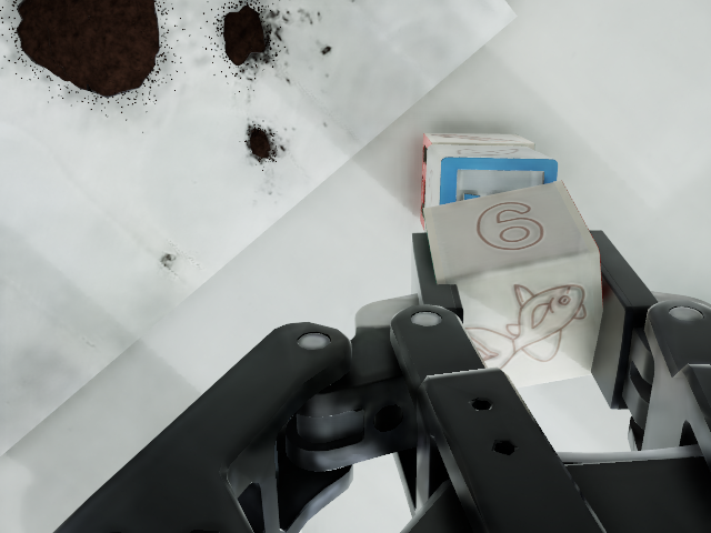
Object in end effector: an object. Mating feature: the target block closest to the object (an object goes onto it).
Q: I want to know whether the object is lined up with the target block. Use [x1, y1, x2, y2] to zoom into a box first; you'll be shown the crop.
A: [340, 80, 630, 370]
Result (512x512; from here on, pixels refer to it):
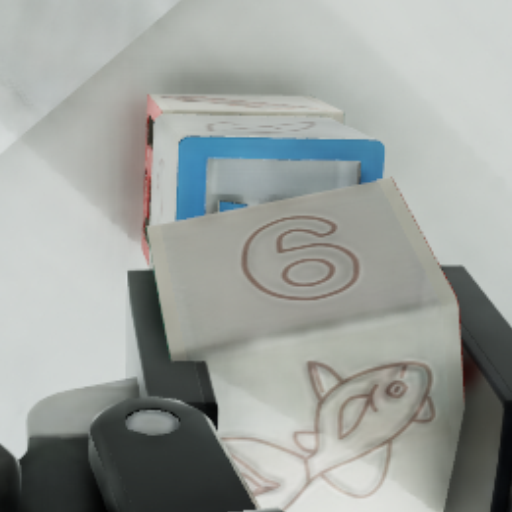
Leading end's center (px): [281, 301]
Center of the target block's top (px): [276, 238]
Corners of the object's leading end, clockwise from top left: [144, 223], [390, 173], [407, 373], [182, 415]
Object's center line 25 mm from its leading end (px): [319, 416]
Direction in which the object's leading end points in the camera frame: [-0.02, -0.53, 0.85]
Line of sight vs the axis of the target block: 16 degrees
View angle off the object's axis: 33 degrees
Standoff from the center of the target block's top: 27 mm
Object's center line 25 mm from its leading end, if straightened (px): [324, 356]
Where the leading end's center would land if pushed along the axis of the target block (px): [246, 257]

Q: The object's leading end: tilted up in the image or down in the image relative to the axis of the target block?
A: Up

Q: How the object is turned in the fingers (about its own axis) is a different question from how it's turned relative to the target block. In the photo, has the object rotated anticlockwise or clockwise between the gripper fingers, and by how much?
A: It has rotated 11° anticlockwise between the fingers.

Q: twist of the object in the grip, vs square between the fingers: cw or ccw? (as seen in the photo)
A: ccw

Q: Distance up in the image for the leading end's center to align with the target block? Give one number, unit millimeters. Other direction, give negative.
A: 3

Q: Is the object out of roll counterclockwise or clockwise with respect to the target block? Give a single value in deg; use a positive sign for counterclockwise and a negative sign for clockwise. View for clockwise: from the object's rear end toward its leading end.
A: 14

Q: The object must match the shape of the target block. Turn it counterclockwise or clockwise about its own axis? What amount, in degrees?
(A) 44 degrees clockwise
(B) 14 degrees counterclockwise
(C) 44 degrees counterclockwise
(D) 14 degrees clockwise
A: D

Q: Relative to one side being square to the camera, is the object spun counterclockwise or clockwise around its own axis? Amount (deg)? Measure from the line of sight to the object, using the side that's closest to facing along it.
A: Clockwise, 9 degrees

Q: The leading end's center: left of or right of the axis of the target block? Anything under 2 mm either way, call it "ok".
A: Left
